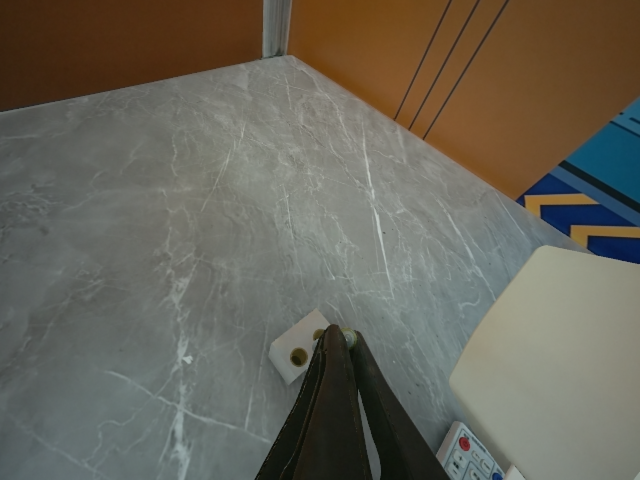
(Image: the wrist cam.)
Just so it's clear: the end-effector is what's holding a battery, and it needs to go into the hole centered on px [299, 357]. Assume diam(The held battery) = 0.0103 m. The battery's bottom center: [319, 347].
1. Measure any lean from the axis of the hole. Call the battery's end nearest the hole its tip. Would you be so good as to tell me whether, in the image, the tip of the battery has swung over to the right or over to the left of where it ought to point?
It has swung 6° over to the left.
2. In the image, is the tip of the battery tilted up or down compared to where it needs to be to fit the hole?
up
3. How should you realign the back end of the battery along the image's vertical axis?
Tilt it up
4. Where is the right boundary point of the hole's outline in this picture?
[306, 357]
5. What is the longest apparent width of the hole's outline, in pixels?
17 px
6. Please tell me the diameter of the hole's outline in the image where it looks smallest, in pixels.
15 px
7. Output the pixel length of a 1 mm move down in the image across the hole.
1.5
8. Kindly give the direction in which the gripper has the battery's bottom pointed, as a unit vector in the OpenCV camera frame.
[-0.31, 0.46, 0.83]
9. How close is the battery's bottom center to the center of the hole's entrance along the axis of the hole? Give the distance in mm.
Unclear when looking along the axis: about 25 to 46 mm. A side view would settle it.
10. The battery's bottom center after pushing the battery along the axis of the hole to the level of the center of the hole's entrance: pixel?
[310, 358]
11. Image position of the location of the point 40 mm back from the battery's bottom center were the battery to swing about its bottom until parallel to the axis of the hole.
[336, 330]
